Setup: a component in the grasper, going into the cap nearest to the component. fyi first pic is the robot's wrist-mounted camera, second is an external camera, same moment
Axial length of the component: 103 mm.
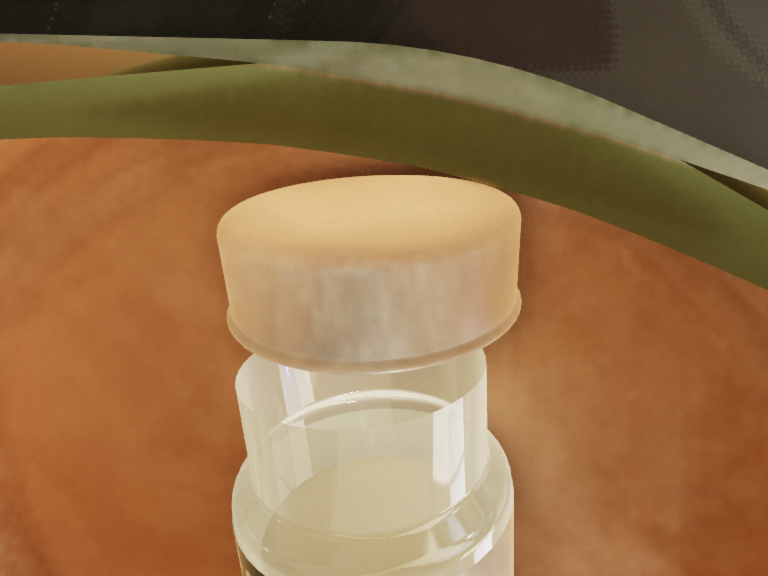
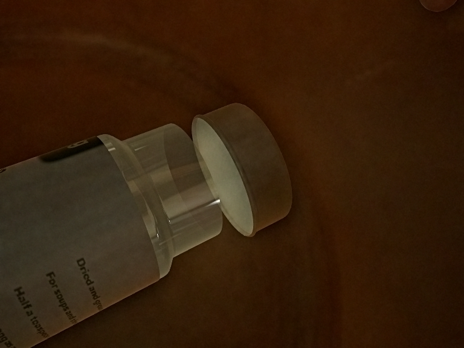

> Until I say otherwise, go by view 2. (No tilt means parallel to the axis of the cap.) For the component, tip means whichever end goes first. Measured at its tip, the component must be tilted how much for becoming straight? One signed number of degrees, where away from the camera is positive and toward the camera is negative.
-6°

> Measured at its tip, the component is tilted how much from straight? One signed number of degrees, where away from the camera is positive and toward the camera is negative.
+6°

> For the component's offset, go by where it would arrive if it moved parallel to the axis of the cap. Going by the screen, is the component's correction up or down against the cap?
The correction is down on the screen.

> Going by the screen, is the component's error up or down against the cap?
The error is up on the screen.

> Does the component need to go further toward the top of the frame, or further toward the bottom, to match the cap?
Further toward the bottom

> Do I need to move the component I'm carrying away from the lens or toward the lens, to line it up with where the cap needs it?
I need to move it away from the lens.

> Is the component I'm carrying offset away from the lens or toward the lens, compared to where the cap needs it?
It's offset toward the lens.

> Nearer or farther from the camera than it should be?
nearer
